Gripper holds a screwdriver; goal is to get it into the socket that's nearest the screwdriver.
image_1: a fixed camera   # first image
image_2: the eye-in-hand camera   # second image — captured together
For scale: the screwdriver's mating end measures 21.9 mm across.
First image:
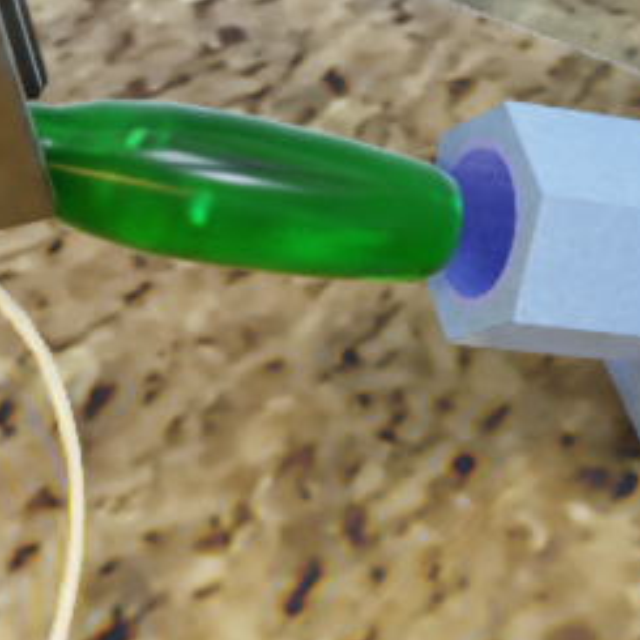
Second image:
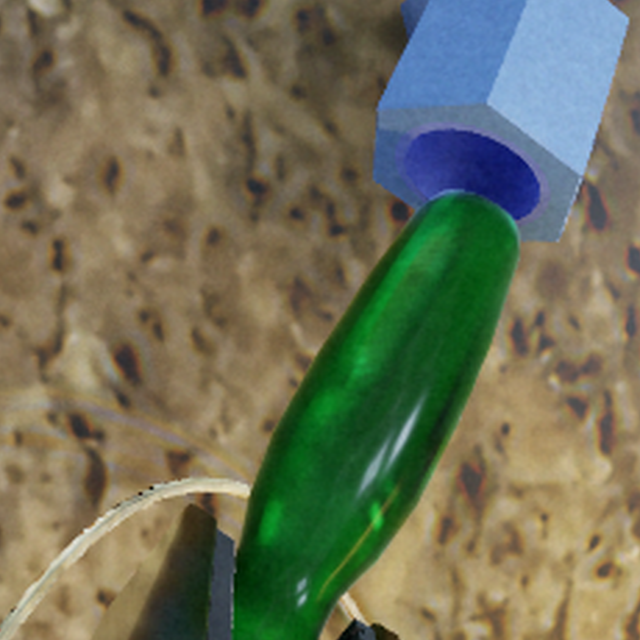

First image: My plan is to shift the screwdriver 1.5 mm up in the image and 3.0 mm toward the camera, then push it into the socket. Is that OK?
Not yet. That move goes the wrong way. Tilt the screwdriver's rear end 3 degrees down in the image and 5 degrees toward the camera, pivoting on its leading end. Move the screwdriver 1.5 mm up in the image and 3.0 mm away from the camera. Then slide it straight in.
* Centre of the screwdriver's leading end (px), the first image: (449, 228)
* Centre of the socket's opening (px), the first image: (475, 222)
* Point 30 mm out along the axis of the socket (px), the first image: (307, 201)
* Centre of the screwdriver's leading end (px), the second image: (477, 215)
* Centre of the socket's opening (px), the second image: (471, 178)
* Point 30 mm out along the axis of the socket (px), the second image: (411, 327)
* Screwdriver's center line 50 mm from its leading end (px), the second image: (342, 475)
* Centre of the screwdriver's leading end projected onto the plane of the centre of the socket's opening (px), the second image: (489, 186)
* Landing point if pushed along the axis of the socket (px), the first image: (484, 232)
